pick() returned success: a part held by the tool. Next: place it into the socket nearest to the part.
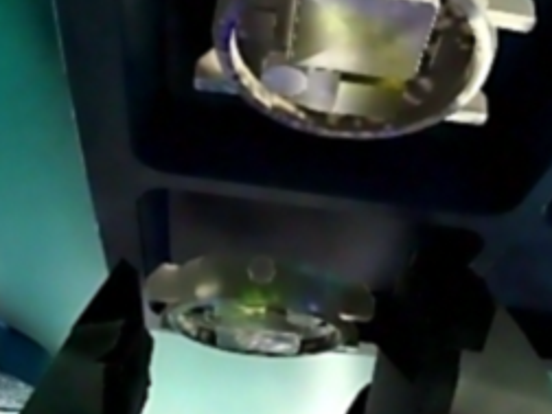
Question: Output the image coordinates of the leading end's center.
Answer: (262, 285)
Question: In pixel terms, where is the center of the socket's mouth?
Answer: (294, 283)
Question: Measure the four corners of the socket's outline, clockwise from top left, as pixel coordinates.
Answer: (136, 184), (493, 233), (397, 345), (152, 316)
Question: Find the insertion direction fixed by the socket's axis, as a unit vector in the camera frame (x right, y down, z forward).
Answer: [0.05, -0.87, 0.48]
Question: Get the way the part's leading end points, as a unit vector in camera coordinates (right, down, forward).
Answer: [0.06, -0.89, 0.45]
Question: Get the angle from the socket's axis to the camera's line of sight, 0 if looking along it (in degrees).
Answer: 66°
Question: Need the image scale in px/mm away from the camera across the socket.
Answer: 1.9
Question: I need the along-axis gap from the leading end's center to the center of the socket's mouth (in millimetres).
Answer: 2.4 mm
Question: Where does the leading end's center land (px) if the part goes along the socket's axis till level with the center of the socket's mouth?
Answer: (263, 274)
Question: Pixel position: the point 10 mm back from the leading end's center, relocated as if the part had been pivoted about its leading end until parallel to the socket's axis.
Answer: (258, 332)
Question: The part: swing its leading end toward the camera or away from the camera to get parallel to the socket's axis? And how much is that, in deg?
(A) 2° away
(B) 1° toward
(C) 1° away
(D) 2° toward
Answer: A
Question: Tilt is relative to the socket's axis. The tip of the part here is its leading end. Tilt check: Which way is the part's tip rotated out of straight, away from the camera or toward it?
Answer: The tip is rotated 2° toward the camera.
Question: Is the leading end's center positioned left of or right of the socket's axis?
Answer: Left
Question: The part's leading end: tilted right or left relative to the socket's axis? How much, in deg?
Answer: 0°
